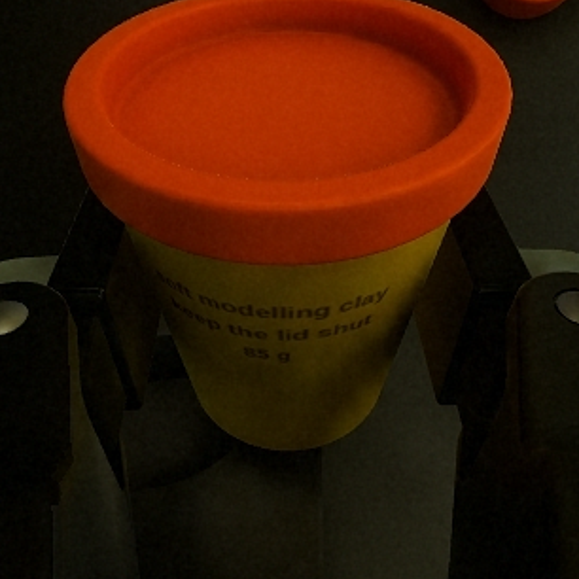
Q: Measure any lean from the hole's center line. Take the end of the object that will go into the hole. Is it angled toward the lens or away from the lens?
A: Away from the lens

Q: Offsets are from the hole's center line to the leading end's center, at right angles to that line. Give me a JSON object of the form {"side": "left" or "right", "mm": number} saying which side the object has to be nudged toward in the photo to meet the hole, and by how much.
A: {"side": "left", "mm": 27.0}

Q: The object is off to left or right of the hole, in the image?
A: Right

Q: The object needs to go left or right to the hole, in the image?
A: Left
